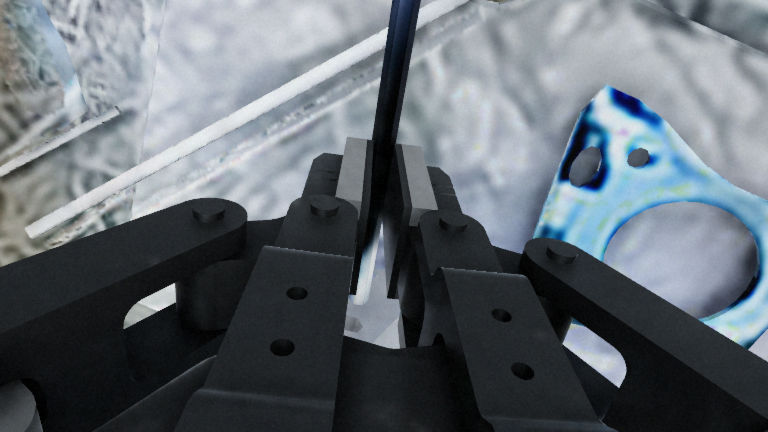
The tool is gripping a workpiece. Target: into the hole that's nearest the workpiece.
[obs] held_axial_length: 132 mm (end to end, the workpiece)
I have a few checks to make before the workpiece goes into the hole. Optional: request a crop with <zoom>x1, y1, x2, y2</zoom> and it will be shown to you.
<zoom>290, 190, 460, 360</zoom>
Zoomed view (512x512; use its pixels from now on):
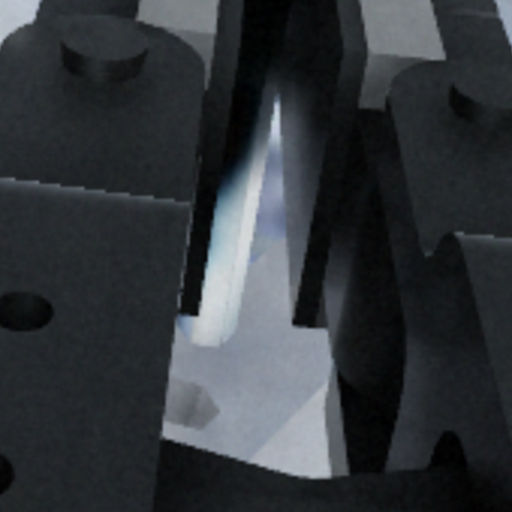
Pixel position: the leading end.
[206, 327]
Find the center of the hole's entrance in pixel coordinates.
[184, 403]
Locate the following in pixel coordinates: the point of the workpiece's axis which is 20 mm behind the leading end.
[231, 170]
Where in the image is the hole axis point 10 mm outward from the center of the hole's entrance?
[212, 328]
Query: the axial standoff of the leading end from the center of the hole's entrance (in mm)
6 mm
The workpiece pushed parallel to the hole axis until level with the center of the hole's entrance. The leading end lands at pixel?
[190, 368]
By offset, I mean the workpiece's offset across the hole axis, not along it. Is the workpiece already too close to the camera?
No
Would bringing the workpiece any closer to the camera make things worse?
No
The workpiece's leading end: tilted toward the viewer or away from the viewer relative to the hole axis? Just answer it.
Away
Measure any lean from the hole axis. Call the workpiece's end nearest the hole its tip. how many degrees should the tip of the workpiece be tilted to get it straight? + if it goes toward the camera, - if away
+4.9°
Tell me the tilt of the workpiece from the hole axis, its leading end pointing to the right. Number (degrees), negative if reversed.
8.6
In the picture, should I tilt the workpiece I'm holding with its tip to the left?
Yes
